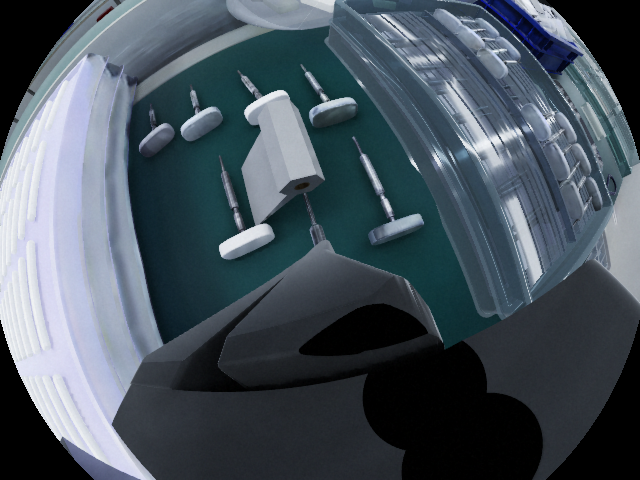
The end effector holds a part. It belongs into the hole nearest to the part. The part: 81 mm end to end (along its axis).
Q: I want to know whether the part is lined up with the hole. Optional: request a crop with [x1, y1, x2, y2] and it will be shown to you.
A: [250, 140, 350, 240]
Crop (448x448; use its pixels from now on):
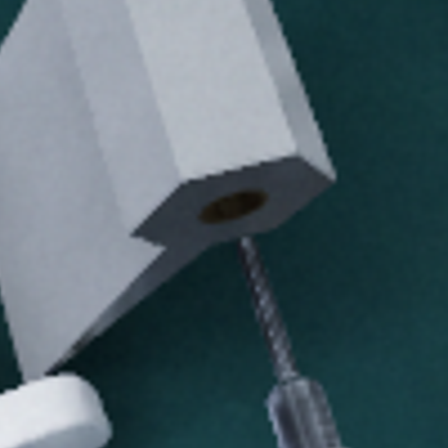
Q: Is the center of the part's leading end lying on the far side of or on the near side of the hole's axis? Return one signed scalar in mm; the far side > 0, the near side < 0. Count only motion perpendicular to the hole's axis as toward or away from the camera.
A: 3.5
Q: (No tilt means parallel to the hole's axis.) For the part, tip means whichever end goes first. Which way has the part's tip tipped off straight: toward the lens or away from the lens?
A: Away from the lens, by 12°.
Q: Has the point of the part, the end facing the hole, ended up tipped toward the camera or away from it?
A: Away from it
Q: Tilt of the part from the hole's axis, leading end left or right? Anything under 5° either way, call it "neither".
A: neither
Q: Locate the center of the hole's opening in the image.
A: (233, 207)
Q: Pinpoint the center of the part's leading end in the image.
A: (244, 240)
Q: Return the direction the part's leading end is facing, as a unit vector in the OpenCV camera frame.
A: [-0.29, -0.90, 0.31]
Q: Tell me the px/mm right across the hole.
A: 9.3
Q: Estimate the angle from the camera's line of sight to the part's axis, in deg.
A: 59
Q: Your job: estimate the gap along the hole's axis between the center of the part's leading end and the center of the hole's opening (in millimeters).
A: 2.8
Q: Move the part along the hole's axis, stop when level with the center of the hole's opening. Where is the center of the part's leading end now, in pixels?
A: (237, 217)
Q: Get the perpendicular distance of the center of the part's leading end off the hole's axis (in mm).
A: 3.5
